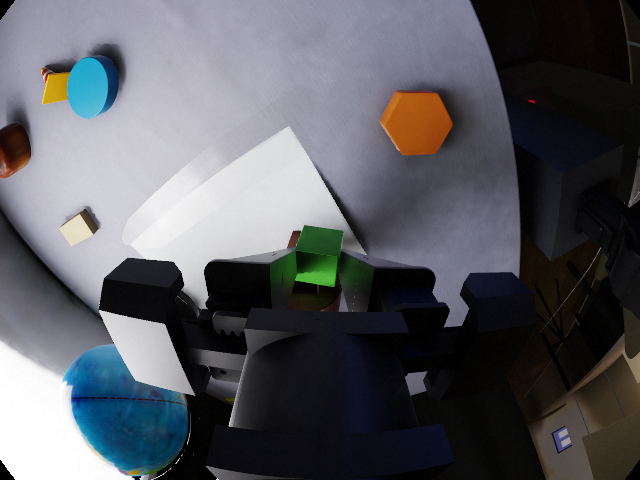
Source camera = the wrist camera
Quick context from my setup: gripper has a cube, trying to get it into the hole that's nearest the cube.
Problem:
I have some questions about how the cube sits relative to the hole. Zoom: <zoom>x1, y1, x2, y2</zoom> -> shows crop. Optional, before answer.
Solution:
<zoom>240, 200, 370, 330</zoom>
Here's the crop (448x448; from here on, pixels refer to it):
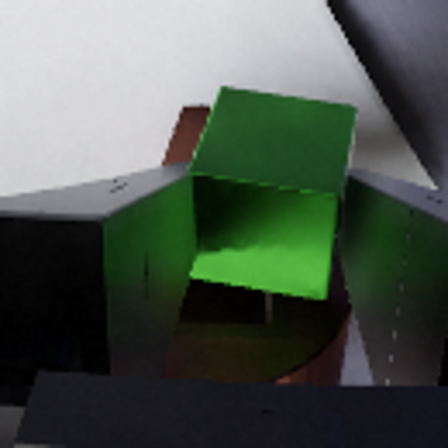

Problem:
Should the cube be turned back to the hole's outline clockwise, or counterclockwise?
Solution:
counterclockwise

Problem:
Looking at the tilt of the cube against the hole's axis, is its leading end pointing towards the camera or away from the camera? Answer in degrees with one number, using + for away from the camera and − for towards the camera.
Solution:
+2

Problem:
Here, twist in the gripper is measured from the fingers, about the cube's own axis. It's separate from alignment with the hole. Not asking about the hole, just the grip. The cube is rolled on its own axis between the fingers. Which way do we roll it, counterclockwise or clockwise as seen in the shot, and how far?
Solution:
Counterclockwise, 10°

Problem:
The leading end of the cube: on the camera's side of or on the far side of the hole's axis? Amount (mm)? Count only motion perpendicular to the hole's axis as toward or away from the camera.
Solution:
2.7 mm to the far side

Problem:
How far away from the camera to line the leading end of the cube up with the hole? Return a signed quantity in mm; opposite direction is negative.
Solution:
-2.7

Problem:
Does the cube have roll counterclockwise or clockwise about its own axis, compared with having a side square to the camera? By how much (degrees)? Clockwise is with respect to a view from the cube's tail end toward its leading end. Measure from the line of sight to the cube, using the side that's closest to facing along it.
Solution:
8° clockwise

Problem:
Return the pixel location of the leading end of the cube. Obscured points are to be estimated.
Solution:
(269, 241)

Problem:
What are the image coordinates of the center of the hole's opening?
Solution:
(197, 268)

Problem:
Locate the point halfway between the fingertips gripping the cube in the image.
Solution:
(276, 183)

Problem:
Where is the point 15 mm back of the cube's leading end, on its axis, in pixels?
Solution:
(273, 185)

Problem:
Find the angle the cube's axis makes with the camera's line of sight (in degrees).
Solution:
44

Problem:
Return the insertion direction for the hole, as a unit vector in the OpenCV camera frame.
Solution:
[-0.05, 0.80, 0.60]

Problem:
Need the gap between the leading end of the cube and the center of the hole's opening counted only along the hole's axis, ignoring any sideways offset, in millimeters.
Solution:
5.5

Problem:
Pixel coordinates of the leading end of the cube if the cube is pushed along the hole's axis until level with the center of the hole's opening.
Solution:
(268, 261)

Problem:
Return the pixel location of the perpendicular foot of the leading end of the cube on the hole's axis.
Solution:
(197, 248)

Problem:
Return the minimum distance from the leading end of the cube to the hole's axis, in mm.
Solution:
14.5
